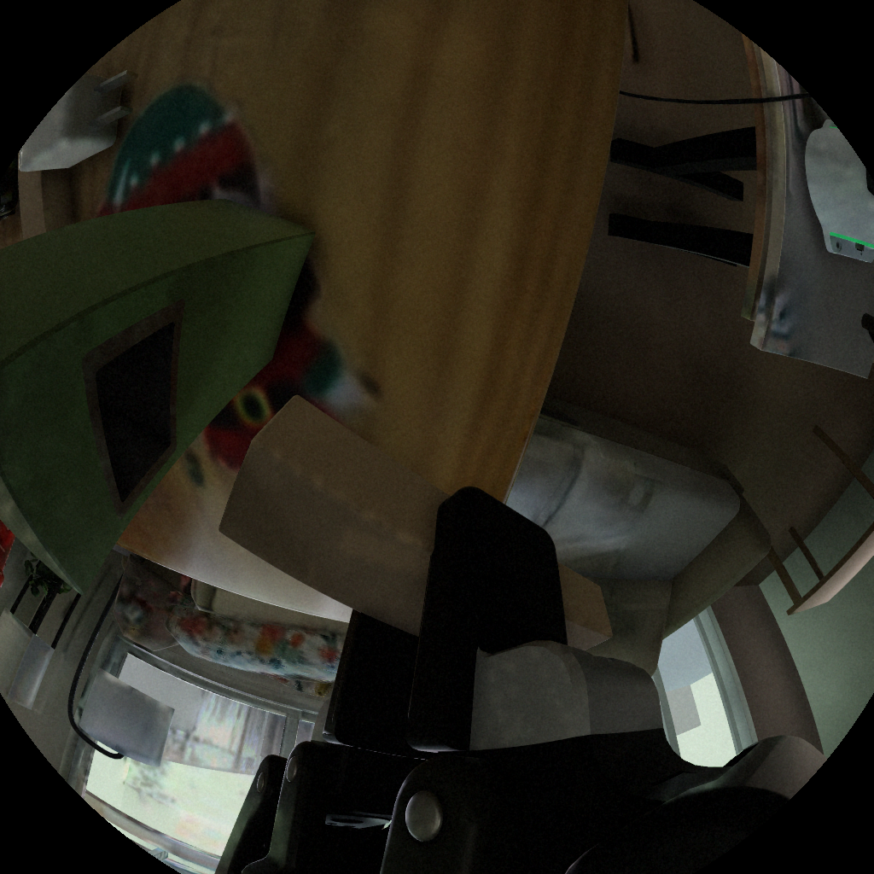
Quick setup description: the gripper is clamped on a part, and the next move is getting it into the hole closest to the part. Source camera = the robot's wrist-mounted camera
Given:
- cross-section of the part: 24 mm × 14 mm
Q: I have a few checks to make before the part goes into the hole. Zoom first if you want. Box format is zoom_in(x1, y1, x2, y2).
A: zoom_in(70, 180, 560, 670)
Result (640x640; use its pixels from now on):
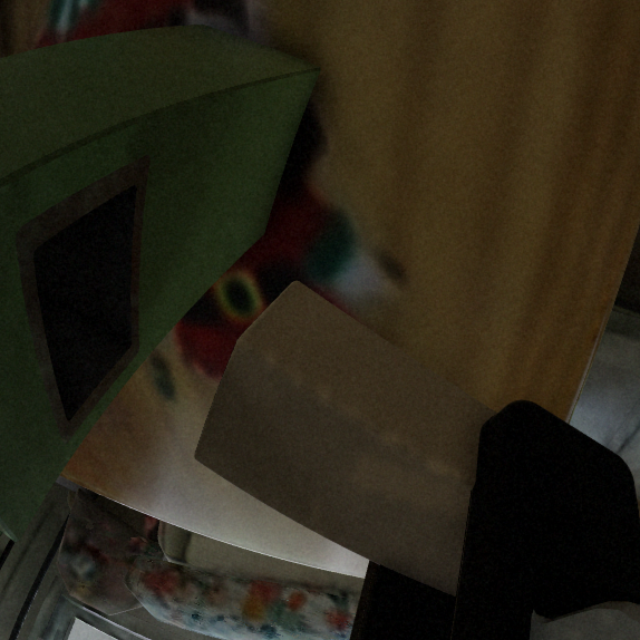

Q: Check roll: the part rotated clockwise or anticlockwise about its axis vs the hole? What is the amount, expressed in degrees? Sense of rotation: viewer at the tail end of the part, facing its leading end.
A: Clockwise, 4°

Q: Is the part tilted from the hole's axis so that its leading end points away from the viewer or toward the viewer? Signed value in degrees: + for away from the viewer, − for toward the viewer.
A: -4

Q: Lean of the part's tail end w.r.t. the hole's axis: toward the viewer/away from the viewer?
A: Away

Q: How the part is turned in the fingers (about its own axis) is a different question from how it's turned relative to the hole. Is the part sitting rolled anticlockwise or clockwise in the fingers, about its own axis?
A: Clockwise

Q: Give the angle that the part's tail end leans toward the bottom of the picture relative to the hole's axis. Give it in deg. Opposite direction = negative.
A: +8

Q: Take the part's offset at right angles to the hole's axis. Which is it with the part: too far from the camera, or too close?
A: Too far from the camera, 7.6 mm.

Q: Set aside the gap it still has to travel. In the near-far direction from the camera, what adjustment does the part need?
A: Move it nearer the camera.

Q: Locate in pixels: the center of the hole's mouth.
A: [92, 309]

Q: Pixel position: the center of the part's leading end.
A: [237, 372]

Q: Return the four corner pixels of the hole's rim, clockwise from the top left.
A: [32, 250], [137, 183], [131, 345], [68, 423]

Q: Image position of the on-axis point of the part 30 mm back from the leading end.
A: [437, 494]

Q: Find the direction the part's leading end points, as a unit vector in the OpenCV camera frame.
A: [-0.79, -0.55, -0.26]

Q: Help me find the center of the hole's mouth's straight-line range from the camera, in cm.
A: 5.8 cm

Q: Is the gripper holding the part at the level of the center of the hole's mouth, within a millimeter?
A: No

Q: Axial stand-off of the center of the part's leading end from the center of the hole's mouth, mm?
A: 18.1 mm

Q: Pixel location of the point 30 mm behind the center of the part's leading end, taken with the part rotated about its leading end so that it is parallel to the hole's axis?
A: [455, 467]

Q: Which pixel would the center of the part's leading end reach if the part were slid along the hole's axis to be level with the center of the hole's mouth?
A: [123, 311]
